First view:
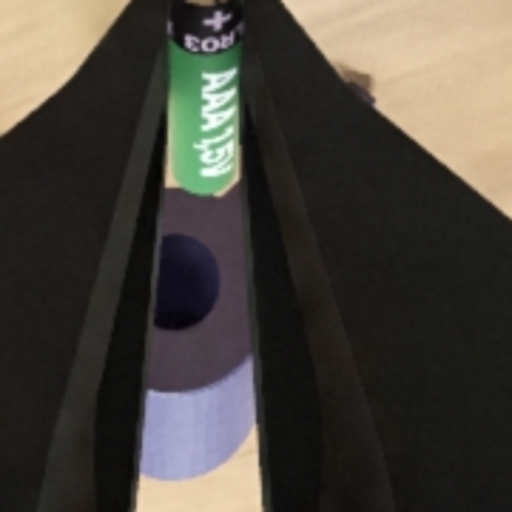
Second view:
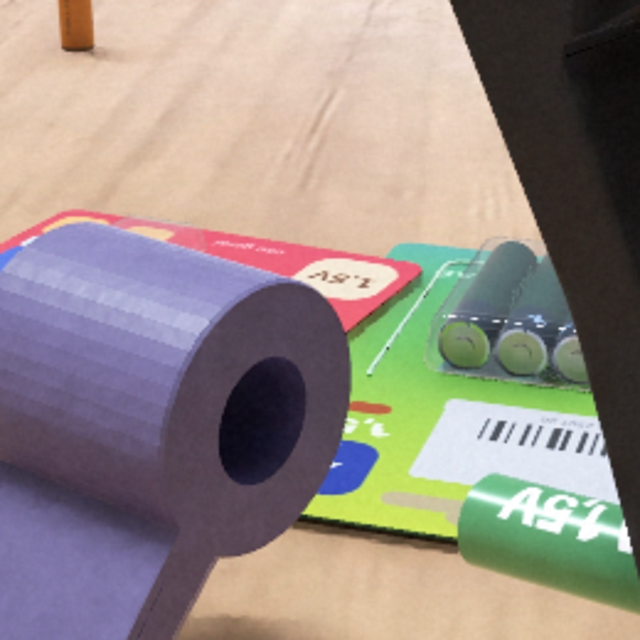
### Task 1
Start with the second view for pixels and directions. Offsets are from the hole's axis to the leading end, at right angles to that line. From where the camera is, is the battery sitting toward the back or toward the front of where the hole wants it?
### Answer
front
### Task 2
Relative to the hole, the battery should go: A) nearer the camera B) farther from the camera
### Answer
B
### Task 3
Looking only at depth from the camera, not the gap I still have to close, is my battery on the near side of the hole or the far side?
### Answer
It's on the near side.
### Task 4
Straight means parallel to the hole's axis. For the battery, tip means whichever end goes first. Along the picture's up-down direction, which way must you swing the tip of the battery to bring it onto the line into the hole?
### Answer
Upward
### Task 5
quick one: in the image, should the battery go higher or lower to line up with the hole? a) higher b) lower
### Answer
a
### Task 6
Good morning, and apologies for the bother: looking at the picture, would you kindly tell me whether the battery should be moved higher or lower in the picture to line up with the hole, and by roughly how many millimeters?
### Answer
Higher, by 2.2 mm
